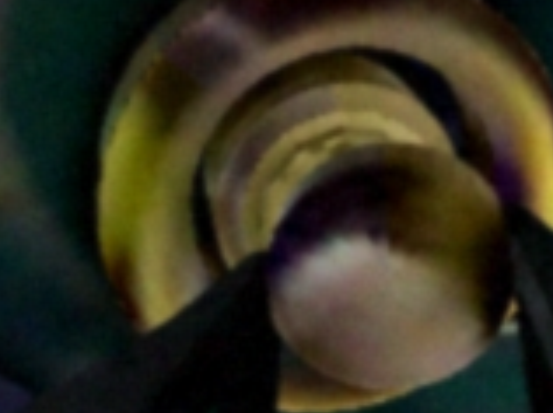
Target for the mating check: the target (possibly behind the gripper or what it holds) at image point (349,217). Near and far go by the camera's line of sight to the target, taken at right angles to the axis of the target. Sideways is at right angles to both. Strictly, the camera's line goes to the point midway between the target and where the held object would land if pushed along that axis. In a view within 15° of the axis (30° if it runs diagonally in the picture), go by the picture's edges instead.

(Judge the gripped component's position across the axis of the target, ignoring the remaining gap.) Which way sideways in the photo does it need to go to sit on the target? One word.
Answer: left

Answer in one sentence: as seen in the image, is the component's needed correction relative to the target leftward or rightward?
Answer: Its needed correction is leftward.

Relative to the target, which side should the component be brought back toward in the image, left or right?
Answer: Left

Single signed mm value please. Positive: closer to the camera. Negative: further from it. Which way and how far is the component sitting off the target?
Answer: 6.1

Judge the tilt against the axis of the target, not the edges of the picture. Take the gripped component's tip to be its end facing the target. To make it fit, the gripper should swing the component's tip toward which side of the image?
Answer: Left

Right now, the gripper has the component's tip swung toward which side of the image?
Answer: Right

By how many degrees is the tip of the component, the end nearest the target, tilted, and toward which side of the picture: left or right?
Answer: 14.7° to the right
